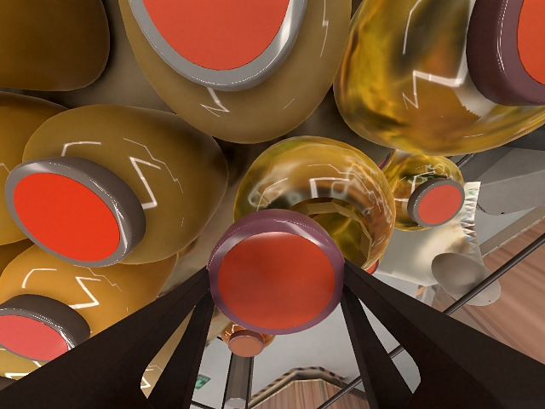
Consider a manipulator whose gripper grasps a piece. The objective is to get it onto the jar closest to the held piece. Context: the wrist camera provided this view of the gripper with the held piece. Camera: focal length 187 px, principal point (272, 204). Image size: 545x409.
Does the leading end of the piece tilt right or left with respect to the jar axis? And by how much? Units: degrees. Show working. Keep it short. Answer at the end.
Leading end at (276, 266)
10 mm back along its center line: (276, 278)
If it were straight, that would be at (276, 280)
The difference has a component of 0.5 px right
At about 1.85 px/mm, that's 0.5 / 1.85 = 0.3 mm
Its rear end leans asin(0.3 / 10) = 2° that way, so its leading end points left
Answer: left, 2°
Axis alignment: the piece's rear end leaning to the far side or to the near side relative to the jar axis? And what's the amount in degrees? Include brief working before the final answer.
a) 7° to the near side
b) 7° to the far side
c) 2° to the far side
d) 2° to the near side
If it were straight, the piece would be seen about 42° from end-on
It's seen about 35° from end-on
Its rear end leans 42 - 35 = 7° to the near side, so its leading end points to the far side
Answer: a
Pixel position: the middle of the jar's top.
(322, 253)
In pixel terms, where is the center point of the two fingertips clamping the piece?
(275, 266)
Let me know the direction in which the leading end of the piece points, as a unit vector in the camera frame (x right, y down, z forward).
[0.01, -0.29, 0.96]
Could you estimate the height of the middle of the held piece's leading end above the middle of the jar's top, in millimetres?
11.6 mm
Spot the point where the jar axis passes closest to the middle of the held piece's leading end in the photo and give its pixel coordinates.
(327, 266)
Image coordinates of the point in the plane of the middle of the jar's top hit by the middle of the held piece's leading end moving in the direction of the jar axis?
(275, 254)
